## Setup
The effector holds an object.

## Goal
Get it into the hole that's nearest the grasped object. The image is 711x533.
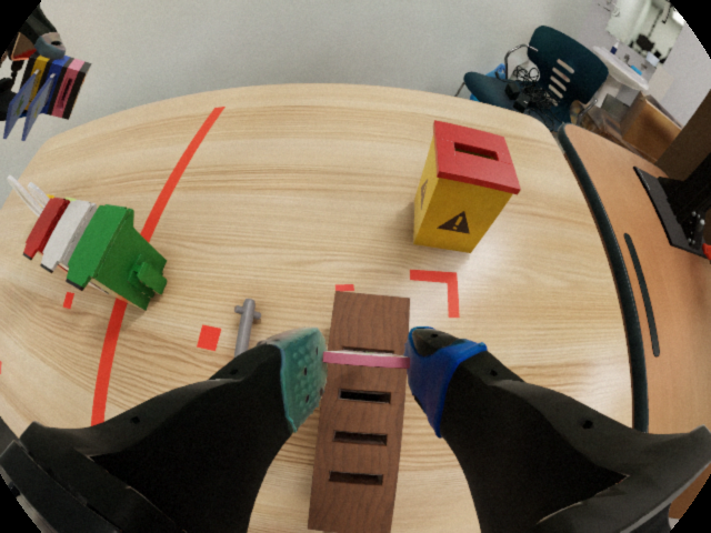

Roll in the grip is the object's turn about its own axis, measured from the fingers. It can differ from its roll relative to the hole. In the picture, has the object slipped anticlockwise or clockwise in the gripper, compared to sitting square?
clockwise
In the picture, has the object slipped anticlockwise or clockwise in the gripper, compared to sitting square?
clockwise
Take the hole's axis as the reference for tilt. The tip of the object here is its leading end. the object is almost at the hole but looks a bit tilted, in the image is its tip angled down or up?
its tip is angled up.
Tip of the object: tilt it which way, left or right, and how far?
4° to the left
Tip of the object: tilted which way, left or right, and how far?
4° to the right
